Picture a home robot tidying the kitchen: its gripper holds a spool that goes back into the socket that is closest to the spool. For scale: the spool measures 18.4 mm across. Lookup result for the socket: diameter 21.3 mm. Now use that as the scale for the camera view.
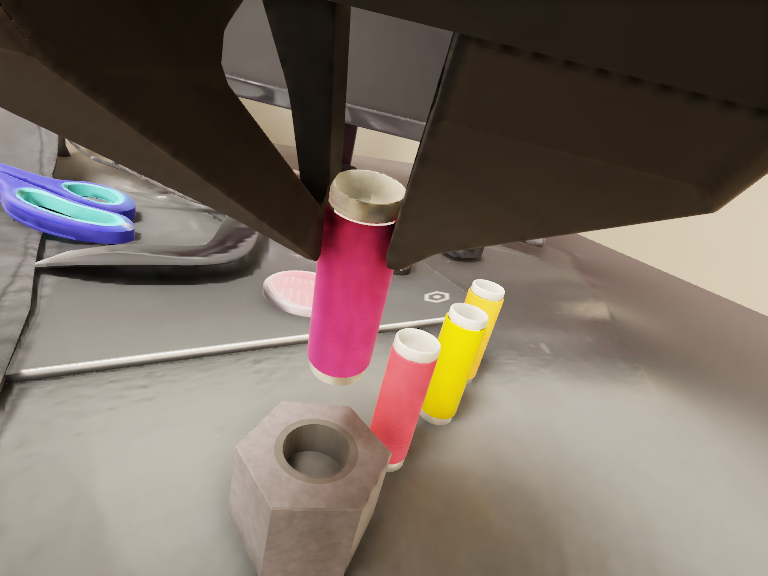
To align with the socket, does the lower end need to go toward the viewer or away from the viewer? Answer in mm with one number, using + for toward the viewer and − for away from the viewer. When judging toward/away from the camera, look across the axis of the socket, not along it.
4.4
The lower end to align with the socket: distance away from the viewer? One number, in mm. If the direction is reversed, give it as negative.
-4.4
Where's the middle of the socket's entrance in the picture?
(317, 448)
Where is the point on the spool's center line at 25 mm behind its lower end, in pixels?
(349, 300)
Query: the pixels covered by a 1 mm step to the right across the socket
3.2
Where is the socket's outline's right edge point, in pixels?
(350, 454)
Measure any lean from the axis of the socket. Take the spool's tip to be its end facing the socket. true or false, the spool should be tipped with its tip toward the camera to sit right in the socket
true
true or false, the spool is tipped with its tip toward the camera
false
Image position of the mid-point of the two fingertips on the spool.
(360, 241)
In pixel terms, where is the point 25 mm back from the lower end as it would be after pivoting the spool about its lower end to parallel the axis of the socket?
(354, 288)
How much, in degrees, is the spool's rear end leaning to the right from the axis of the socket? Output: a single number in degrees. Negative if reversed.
-1
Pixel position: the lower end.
(337, 363)
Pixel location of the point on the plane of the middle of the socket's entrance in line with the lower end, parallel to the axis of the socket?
(321, 438)
